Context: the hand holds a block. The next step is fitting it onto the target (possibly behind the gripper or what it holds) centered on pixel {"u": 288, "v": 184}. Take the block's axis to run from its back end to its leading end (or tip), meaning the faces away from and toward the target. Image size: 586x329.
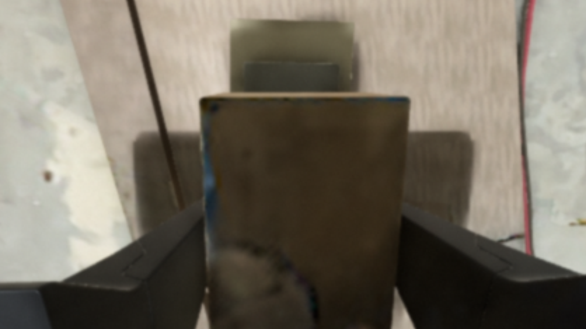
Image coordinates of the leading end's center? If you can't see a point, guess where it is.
(292, 200)
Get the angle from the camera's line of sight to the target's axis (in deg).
16 deg
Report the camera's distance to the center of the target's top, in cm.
15.7 cm
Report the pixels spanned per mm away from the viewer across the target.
2.1
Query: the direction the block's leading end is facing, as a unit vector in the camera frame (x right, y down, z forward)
[-0.02, -0.21, 0.98]
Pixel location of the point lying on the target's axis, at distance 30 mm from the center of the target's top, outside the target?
(292, 207)
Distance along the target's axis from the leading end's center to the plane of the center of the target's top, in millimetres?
31.7 mm
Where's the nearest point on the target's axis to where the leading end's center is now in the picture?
(292, 208)
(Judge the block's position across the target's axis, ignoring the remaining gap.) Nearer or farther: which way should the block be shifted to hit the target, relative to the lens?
Farther
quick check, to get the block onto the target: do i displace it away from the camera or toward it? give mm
away from the camera, 3.0 mm
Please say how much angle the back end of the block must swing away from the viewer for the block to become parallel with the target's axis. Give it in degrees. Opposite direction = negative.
-1
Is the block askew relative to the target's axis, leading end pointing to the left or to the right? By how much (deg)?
0 deg
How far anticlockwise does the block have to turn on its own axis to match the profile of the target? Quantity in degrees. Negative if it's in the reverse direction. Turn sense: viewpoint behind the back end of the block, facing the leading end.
-1
